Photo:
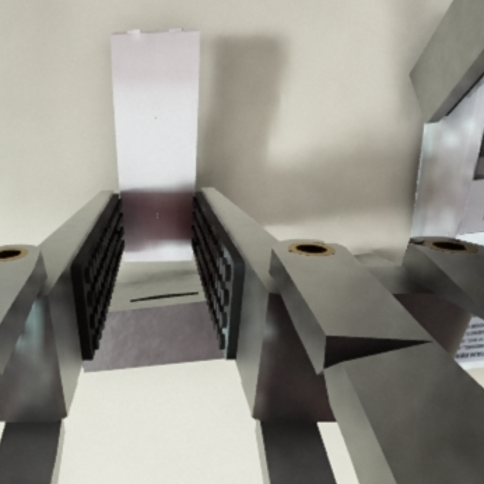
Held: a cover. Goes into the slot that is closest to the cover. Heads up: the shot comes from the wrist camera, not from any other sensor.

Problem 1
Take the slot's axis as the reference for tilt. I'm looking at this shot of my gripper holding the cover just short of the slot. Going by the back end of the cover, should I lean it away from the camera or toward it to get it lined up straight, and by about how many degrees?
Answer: Away from the camera, 8°

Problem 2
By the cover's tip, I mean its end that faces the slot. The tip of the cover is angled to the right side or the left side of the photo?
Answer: It is angled to the left side.

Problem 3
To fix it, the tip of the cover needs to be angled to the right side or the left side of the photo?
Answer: It needs to be angled to the right side.

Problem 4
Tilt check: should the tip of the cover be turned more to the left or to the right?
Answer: right
